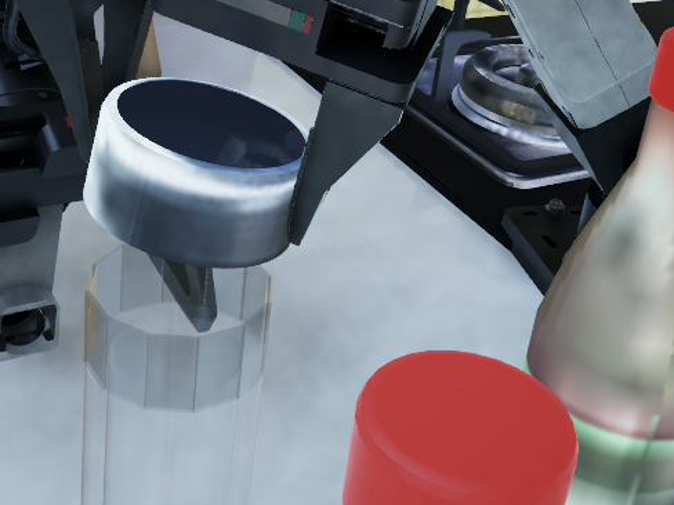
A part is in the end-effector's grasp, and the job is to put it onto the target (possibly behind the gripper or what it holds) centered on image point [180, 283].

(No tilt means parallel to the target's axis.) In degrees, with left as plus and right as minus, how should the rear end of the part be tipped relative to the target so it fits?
+9°

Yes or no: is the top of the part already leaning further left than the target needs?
no

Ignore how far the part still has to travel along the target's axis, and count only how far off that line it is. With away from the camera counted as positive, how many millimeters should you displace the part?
-4 mm

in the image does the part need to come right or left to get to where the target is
left

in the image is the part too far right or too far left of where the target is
too far right

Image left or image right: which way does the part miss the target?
Image right
